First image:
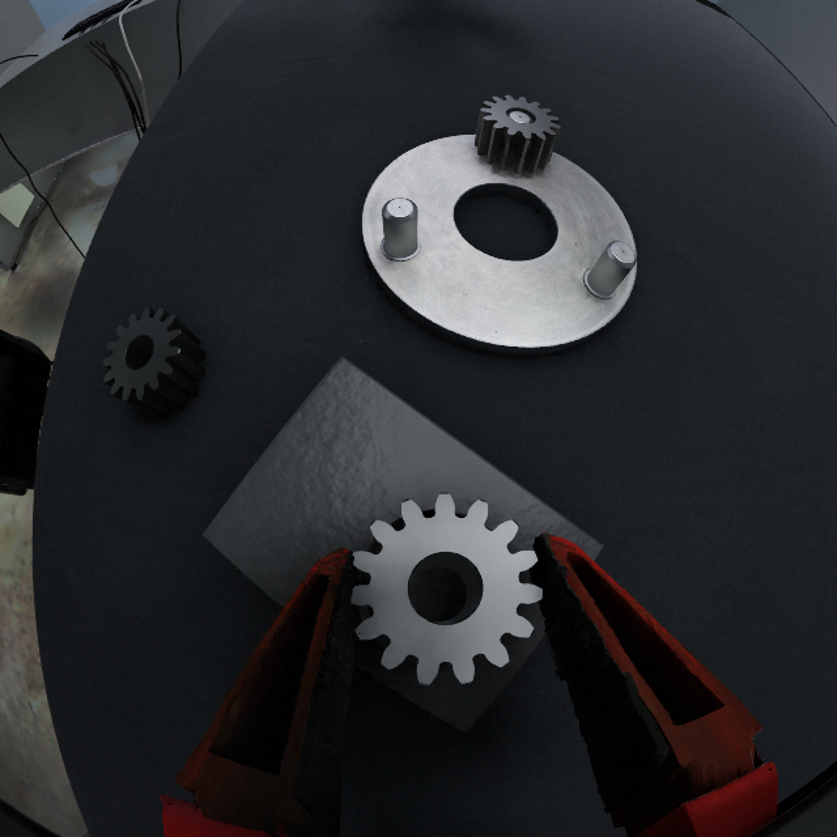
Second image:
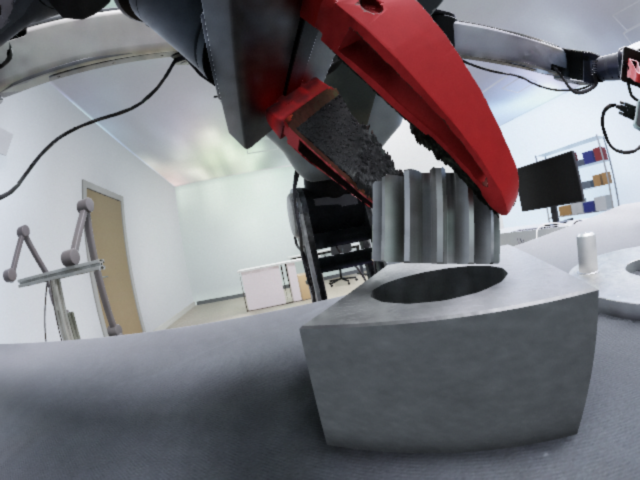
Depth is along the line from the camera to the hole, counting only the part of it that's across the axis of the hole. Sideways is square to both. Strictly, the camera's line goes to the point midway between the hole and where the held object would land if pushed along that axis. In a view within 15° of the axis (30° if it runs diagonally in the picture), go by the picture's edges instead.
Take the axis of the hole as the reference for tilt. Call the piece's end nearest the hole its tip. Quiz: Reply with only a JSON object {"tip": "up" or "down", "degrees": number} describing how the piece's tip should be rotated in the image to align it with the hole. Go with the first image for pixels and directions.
{"tip": "up", "degrees": 13}

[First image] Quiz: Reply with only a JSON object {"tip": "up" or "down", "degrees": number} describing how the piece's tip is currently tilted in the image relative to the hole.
{"tip": "down", "degrees": 13}
